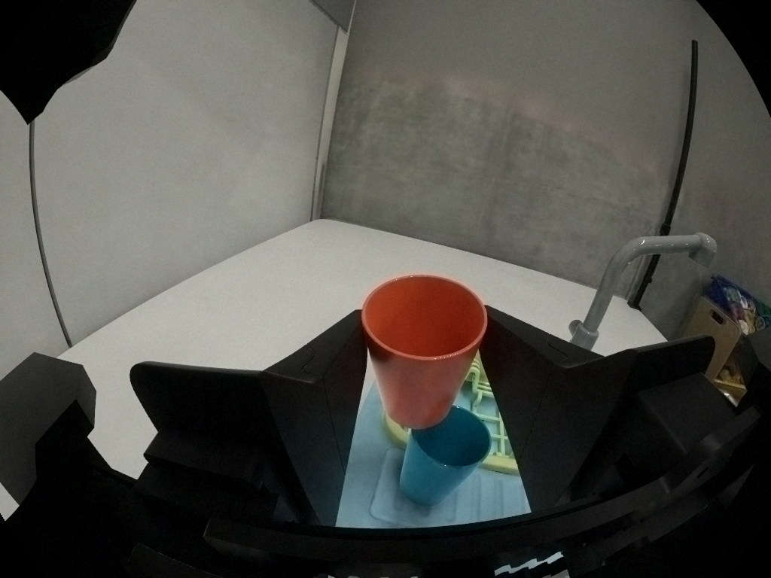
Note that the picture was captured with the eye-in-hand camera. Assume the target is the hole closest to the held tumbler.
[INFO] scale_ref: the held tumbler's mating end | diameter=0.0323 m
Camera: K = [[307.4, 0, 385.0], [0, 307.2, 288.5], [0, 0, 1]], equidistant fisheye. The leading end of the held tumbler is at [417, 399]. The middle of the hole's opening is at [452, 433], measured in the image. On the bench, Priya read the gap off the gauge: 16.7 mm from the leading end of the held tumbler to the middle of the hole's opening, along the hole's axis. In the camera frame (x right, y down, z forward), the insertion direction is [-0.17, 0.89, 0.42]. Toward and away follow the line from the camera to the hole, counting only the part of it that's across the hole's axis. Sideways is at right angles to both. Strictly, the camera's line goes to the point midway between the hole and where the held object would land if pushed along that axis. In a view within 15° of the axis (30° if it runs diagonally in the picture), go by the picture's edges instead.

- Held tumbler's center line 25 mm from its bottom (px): [420, 365]
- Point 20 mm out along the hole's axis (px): [466, 406]
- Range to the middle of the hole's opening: 15.4 cm
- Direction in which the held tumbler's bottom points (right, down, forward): [0.03, 0.80, 0.60]
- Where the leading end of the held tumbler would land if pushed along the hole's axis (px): [409, 422]
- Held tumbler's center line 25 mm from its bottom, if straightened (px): [431, 356]
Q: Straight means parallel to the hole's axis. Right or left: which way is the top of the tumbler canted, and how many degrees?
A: Left, 5 degrees
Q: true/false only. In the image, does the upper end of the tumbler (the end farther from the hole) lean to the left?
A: true
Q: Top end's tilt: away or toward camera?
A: toward
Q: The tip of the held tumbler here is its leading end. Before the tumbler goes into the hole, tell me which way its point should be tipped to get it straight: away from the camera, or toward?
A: Toward
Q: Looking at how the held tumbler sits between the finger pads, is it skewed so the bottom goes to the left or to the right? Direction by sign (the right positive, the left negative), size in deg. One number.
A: -1
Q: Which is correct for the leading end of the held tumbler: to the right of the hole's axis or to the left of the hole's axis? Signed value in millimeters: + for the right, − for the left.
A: -21.5
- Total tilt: 16 degrees
